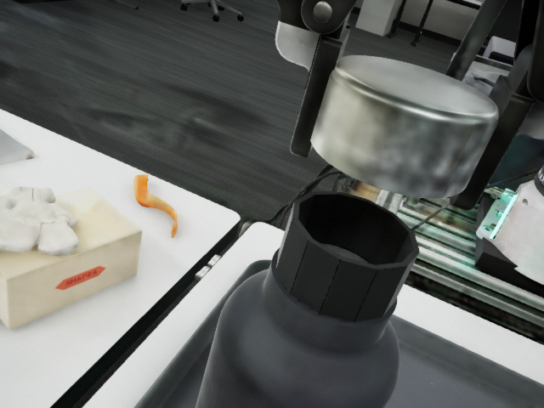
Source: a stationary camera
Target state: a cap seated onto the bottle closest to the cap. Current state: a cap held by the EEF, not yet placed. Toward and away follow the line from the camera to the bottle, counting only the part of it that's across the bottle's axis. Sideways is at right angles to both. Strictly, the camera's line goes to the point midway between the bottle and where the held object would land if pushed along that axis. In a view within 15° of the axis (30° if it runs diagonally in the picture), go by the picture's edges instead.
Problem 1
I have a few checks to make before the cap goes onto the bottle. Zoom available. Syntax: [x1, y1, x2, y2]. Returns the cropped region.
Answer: [210, 50, 520, 360]
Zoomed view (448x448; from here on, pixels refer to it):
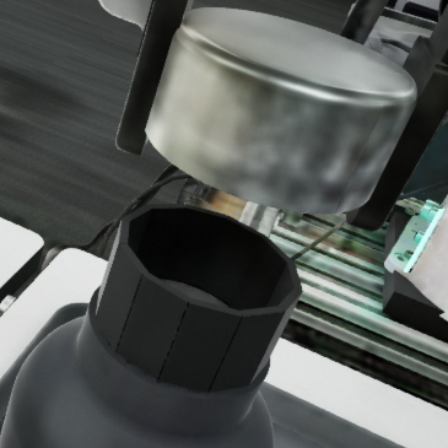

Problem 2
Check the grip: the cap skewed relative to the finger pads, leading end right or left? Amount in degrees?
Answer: right, 2°

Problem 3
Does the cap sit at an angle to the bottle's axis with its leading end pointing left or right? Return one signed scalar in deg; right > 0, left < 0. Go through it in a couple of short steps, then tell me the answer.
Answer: Leading end at [256, 152]
20 mm back along its center line: [289, 64]
If it were straight, that would be at [291, 65]
The difference has a component of 2.4 px left
At about 5.04 px/mm, that's 2.4 / 5.04 = 0.5 mm
Its top leans asin(0.5 / 20) = 1° that way, so its leading end points right
=> 1

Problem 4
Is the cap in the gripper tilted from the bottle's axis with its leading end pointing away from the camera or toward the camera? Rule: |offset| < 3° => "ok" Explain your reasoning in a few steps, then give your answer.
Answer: Leading end at [256, 152]
20 mm back along its center line: [289, 64]
If it were straight, that would be at [291, 65]
The difference has a component of 0.3 px toward the camera
At about 1.21 px/mm, that's 0.3 / 1.21 = 0.2 mm
Its top leans asin(0.2 / 20) = 1° that way, so its leading end points away from the camera
=> ok

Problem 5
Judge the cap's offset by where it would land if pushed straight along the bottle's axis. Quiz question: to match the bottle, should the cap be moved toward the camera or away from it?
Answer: Toward it

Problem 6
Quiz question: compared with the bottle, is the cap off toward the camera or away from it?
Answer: Away from it
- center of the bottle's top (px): [210, 253]
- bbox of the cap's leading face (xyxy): [144, 103, 370, 215]
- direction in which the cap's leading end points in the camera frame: [-0.21, 0.83, 0.51]
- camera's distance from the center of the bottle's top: 16.3 cm
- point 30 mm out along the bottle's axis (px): [257, 136]

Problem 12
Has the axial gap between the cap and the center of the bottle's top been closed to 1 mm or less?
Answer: no
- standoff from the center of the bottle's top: 25.2 mm
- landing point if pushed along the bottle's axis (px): [218, 246]
